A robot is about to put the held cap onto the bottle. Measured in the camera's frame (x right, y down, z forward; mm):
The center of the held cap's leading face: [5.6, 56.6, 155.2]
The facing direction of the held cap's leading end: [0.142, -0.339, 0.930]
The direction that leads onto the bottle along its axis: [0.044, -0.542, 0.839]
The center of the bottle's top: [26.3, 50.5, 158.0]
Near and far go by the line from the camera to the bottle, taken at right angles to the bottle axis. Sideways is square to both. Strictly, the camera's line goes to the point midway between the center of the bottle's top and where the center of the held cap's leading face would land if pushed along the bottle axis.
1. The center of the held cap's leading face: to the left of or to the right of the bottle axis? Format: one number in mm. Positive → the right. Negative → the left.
-21

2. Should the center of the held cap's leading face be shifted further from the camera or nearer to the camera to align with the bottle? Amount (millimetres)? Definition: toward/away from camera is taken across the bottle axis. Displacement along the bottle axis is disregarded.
Nearer, 2 mm

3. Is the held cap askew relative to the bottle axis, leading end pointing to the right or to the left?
Right

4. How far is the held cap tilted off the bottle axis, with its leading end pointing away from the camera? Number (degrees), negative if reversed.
13
